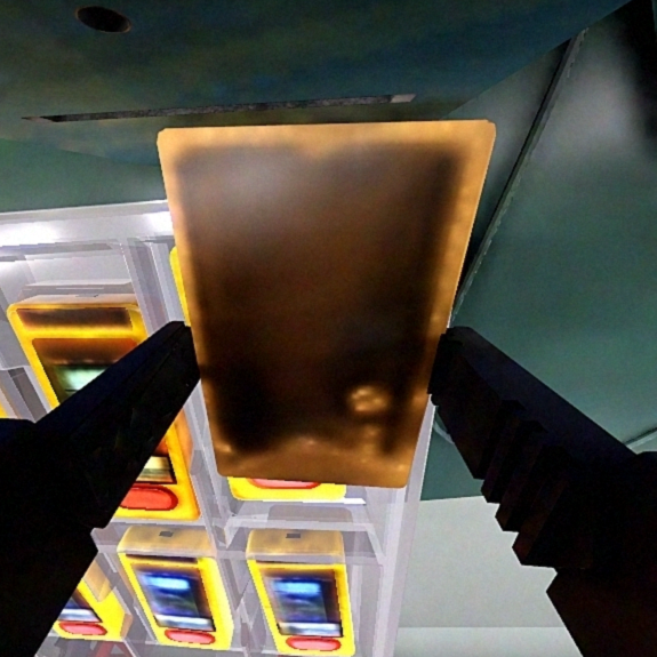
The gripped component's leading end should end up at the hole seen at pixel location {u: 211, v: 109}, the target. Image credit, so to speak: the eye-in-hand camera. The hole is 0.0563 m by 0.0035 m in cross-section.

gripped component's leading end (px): x=319, y=125
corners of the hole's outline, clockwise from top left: x=38, y=116, x=395, y=95, x=389, y=102, x=56, y=121
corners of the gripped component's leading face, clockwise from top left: x=155, y=128, x=498, y=119, x=491, y=121, x=161, y=130
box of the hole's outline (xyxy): [38, 95, 395, 121]
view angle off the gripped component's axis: 81°
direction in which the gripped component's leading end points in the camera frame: [-0.01, -0.90, -0.44]
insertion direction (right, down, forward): [-0.03, -0.91, -0.41]
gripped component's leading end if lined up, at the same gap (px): x=213, y=128
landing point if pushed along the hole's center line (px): x=319, y=105
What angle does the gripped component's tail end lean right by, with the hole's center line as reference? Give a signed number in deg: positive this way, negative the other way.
-1
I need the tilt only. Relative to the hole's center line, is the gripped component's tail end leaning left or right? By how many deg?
1° left
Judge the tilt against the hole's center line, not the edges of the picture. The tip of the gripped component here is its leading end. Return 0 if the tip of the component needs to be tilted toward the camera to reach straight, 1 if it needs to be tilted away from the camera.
1
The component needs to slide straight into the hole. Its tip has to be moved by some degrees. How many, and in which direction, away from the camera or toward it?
2 degrees, away from the camera.
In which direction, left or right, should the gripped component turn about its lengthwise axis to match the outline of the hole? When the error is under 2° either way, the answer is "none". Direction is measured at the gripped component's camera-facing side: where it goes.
none
